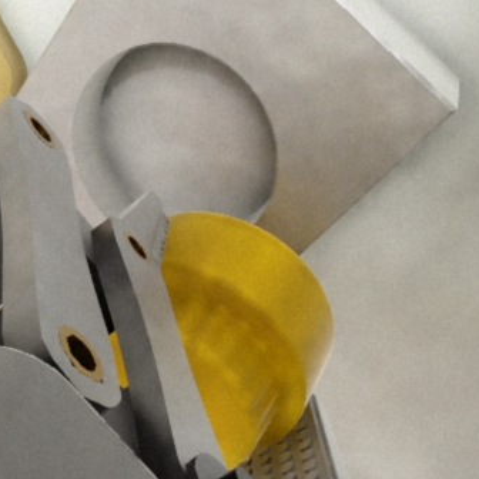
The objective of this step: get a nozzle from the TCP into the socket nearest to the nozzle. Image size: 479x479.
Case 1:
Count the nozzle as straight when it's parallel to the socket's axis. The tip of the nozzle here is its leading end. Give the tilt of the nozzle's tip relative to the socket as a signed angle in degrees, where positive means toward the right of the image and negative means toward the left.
+8°
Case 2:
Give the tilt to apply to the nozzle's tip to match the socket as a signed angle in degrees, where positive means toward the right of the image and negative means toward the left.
-8°
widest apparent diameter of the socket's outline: 220 px
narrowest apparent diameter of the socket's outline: 194 px
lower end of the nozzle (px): (226,308)
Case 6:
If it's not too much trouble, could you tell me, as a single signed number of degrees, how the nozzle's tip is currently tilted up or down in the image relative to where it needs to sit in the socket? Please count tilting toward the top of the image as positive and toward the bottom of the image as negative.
+10°
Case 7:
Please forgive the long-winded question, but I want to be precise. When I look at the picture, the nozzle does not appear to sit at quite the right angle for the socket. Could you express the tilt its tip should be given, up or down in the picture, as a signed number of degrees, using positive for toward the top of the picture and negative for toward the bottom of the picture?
-10°
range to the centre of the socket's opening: 19.1 cm
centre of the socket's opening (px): (170,155)
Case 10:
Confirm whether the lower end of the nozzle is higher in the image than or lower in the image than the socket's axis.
lower
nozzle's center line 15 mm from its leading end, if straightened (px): (208,341)
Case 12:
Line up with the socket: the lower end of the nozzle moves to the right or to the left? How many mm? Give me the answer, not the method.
left, 21.2 mm
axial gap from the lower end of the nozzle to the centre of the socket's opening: 22.3 mm
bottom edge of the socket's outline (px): (172,252)
